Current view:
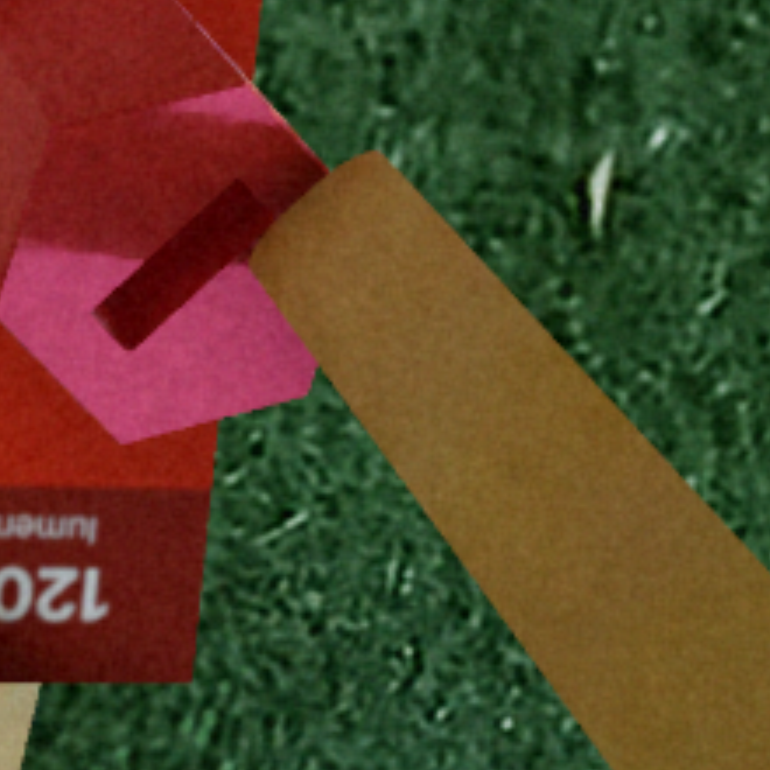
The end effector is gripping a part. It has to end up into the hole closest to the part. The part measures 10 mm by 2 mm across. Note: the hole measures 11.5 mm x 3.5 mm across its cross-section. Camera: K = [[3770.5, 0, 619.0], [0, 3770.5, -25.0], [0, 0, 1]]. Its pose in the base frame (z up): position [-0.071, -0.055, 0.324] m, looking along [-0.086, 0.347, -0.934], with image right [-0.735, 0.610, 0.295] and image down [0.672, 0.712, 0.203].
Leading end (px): (314, 207)
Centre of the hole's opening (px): (183, 265)
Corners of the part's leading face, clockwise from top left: (246, 245), (359, 145), (381, 169), (268, 269)
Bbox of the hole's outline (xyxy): [88, 176, 277, 354]
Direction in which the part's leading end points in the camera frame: [-0.30, -0.22, 0.93]
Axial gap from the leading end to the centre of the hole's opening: 0.7 mm
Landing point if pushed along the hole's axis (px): (311, 204)
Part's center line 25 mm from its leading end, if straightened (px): (420, 333)
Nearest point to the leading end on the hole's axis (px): (185, 269)
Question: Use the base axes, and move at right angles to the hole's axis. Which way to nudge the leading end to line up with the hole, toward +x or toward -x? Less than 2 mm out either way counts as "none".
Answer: +x
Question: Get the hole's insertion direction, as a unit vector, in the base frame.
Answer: [0.00, 0.00, -1.00]
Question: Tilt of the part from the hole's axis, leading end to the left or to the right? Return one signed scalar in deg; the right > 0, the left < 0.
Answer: -0.6
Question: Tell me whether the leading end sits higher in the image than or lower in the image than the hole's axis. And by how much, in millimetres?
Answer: 3.0 mm higher
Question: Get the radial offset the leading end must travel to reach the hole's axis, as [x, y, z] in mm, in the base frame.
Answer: [7.8, -2.5, 0.0]
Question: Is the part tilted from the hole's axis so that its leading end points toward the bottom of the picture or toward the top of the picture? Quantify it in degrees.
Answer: 1.2 deg up
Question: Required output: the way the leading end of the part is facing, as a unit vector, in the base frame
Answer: [-0.01, -0.02, -1.00]
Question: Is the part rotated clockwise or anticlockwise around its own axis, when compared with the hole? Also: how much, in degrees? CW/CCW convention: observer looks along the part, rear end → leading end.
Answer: 0.9 deg clockwise
